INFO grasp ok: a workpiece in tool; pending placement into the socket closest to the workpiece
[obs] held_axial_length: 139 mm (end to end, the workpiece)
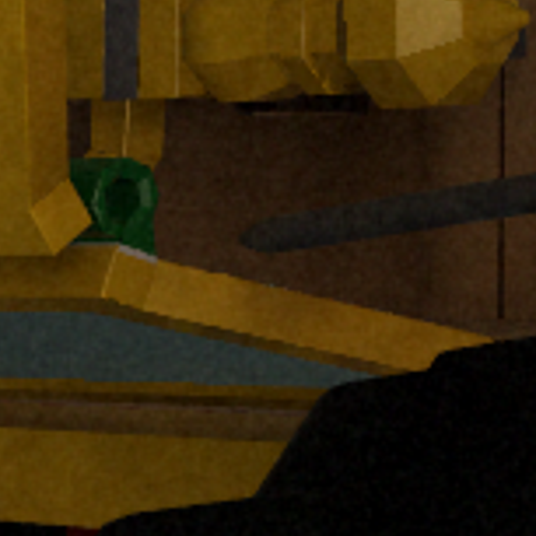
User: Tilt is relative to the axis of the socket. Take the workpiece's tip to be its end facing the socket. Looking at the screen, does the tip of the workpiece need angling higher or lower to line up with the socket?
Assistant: Higher
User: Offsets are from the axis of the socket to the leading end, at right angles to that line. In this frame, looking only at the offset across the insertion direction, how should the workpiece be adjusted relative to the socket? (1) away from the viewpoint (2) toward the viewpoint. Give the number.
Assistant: 2
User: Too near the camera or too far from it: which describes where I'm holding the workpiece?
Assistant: Too far from it.
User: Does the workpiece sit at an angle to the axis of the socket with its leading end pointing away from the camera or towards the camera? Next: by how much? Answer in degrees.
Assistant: Away, 3°
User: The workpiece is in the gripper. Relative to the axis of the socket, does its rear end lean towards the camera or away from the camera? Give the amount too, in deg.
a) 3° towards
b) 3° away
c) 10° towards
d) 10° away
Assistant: a
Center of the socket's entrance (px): [127, 198]
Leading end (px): [243, 239]
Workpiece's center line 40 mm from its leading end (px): [518, 195]
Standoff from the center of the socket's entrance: 1.6 cm
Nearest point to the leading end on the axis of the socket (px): [230, 197]
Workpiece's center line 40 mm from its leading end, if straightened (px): [534, 238]
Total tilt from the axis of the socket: 7°
